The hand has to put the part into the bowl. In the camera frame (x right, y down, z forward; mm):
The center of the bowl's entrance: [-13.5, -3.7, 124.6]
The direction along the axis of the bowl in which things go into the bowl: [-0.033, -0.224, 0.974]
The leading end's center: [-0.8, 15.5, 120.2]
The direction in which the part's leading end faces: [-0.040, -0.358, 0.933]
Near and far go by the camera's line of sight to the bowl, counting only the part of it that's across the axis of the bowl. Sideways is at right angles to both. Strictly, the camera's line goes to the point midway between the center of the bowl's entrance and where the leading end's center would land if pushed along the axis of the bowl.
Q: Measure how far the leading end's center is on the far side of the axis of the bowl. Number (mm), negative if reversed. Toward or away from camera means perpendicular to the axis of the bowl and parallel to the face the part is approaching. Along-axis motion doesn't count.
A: 16
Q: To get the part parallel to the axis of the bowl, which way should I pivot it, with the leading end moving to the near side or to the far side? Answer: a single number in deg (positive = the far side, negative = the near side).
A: 8
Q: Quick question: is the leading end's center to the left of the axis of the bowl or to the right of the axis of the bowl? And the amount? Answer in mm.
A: right, 14 mm
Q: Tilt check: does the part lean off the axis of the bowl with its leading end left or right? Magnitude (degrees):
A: left, 1°
